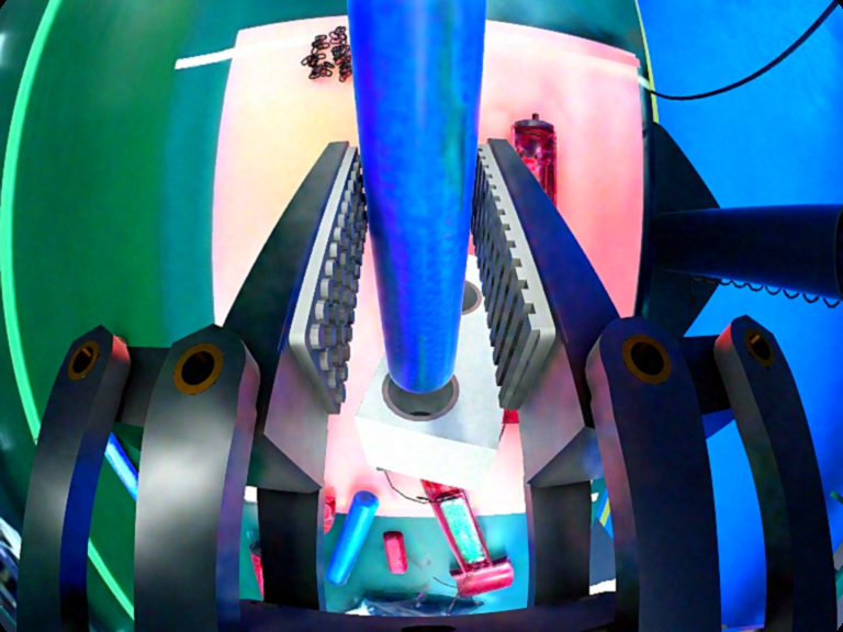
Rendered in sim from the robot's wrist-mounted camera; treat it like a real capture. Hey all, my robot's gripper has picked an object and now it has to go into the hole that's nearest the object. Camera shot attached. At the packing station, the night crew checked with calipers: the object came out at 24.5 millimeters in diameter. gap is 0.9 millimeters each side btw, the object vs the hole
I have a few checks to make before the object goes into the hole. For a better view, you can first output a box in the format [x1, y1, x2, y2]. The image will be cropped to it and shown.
[200, 160, 590, 550]
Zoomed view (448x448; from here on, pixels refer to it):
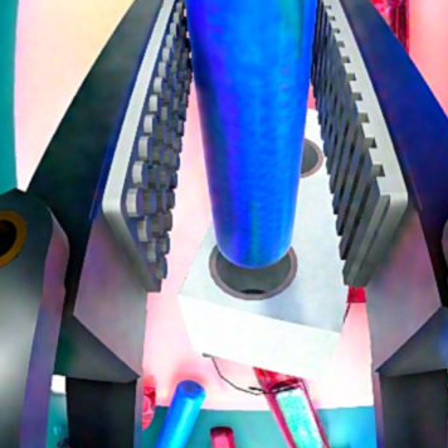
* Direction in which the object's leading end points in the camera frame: [0.01, 0.66, 0.75]
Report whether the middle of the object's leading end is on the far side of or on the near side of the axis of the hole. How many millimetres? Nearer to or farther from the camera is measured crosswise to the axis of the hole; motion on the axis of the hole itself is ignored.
0 mm
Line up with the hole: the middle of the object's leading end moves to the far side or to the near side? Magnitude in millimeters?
0 mm
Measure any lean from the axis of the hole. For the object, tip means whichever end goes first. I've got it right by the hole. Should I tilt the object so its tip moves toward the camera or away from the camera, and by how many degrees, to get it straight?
Tip toward the camera, 6°
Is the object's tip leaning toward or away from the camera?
It's leaning away from the camera.
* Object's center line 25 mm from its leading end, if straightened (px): (254, 182)
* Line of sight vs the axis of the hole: 35 degrees
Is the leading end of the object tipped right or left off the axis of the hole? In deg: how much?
Right, 1 degree
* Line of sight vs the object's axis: 33 degrees
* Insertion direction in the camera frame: [-0.01, 0.73, 0.68]
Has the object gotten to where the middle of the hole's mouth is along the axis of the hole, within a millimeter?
No
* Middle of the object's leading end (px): (254, 238)
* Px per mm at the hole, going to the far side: 2.3
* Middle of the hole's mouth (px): (253, 262)
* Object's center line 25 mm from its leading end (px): (253, 189)
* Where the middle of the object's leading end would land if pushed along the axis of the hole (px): (253, 262)
